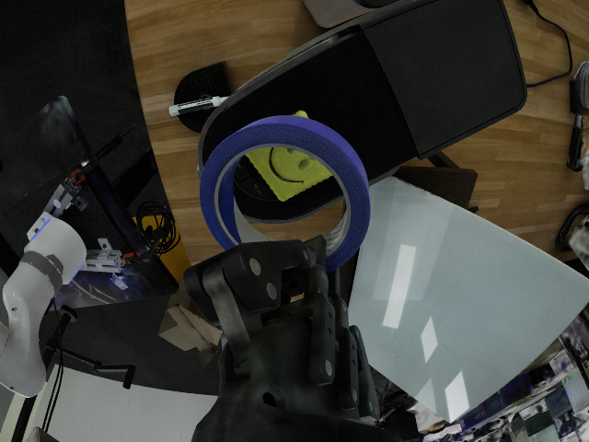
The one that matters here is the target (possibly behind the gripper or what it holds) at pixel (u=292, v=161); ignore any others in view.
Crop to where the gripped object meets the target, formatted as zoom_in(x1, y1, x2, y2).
zoom_in(190, 70, 430, 310)
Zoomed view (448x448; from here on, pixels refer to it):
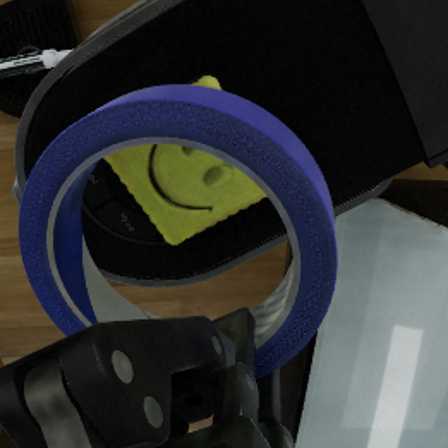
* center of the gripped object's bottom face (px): (184, 232)
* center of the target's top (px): (191, 170)
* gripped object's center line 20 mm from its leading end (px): (170, 259)
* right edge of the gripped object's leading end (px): (334, 245)
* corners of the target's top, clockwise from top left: (96, 150), (214, 79), (281, 191), (171, 249)
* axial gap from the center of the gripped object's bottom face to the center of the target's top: 24.5 mm
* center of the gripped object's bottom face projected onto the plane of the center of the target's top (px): (184, 200)
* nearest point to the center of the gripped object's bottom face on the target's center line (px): (191, 198)
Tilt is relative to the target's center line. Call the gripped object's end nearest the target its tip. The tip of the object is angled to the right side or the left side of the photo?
It is angled to the right side.
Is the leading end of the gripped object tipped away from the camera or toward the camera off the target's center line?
away
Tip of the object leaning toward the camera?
No
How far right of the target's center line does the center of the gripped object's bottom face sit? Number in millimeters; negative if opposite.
-2.7
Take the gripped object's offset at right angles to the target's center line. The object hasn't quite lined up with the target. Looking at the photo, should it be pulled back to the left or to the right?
It should be pulled back to the right.
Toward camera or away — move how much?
12.7 mm toward the camera.
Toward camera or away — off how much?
12.7 mm away from the camera.
